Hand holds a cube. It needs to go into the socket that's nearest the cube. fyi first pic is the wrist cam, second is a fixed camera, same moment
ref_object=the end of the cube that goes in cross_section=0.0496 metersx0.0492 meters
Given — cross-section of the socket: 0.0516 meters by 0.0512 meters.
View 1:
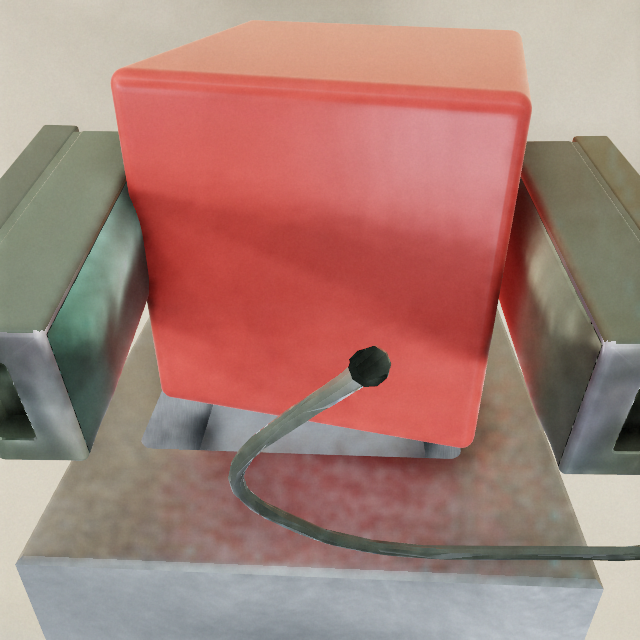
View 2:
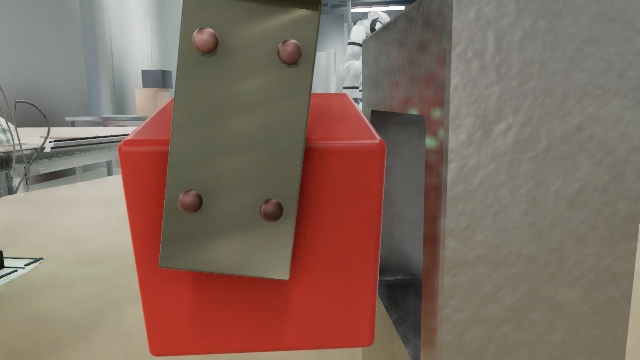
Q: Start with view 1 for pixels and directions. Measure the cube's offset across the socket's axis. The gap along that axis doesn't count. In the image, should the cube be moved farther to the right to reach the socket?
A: No
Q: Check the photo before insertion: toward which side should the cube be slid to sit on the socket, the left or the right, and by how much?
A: The left, 6.2 mm
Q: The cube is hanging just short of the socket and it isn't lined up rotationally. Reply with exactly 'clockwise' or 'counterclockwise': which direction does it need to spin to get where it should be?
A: counterclockwise
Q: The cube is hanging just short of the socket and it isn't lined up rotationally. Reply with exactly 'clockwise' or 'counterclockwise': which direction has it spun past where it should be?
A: clockwise
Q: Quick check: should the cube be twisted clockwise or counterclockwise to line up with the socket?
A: counterclockwise
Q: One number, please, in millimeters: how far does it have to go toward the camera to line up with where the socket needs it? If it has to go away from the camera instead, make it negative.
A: -2.1 mm
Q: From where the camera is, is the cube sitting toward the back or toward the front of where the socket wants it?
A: front
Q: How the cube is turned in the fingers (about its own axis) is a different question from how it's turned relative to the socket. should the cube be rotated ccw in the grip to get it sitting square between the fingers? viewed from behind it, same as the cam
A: yes
